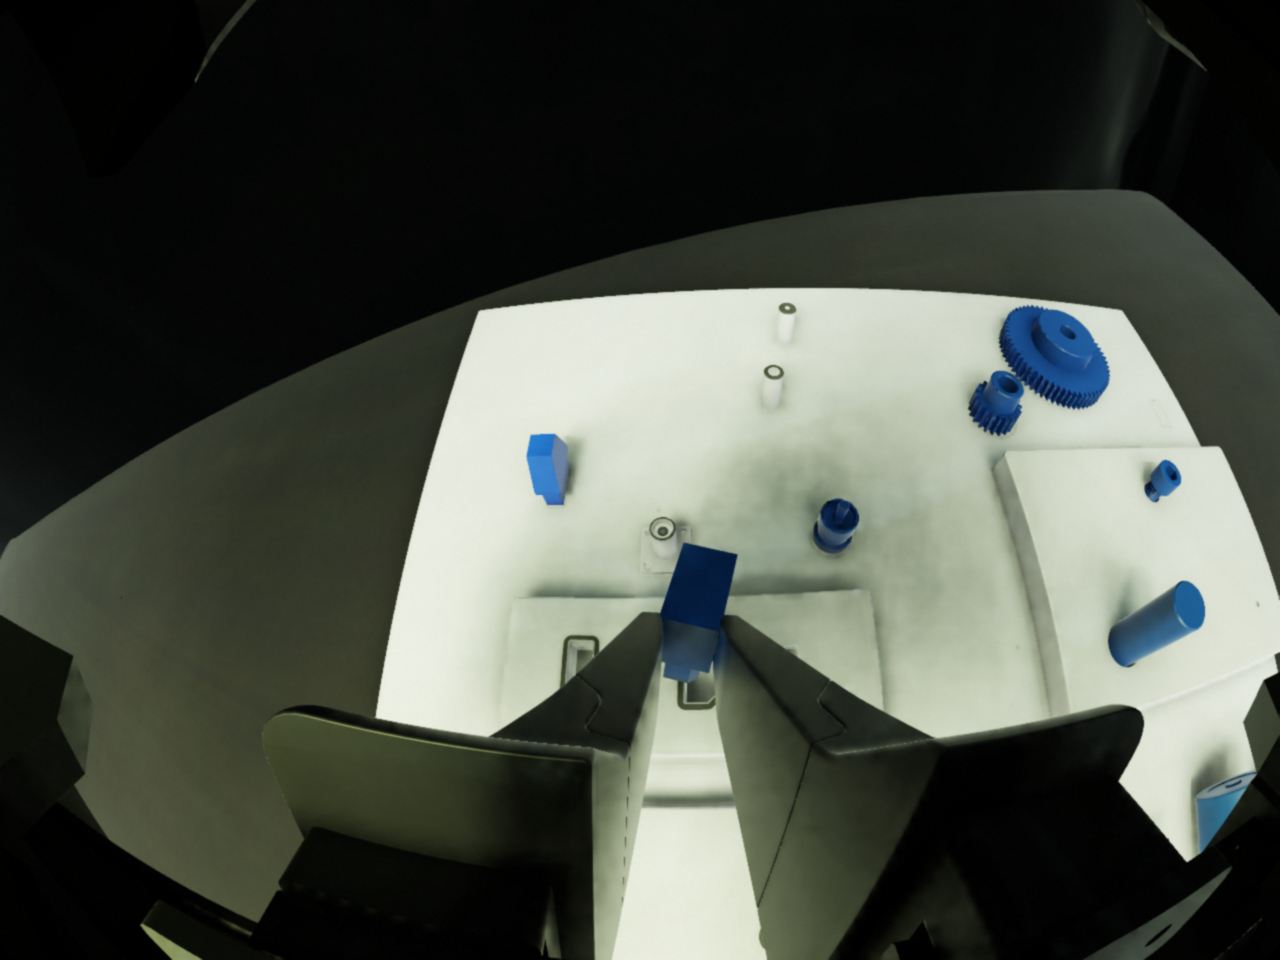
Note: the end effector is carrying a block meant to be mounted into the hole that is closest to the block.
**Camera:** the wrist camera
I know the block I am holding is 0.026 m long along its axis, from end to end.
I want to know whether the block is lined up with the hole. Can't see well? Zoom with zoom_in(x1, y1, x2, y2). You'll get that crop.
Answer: zoom_in(580, 580, 790, 790)
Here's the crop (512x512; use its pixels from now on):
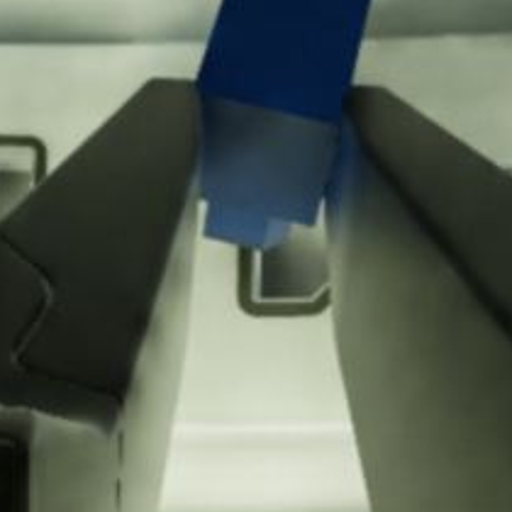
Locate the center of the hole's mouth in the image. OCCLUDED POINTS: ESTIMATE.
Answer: (298, 223)
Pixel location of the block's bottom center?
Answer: (263, 177)
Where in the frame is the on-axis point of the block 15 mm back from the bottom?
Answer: (280, 88)
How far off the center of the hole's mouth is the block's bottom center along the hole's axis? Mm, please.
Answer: Hard to tell when looking along the axis: roughly 23 to 40 mm. A look from the side would settle it.
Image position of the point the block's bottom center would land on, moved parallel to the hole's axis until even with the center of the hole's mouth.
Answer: (272, 242)
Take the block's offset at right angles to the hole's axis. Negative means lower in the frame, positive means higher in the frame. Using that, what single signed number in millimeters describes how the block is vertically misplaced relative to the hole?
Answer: -2.2 mm
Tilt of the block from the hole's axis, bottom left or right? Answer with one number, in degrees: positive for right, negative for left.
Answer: -8
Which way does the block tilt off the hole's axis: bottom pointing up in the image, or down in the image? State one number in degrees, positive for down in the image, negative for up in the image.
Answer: 18
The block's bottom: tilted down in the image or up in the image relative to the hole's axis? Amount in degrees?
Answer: down, 18°
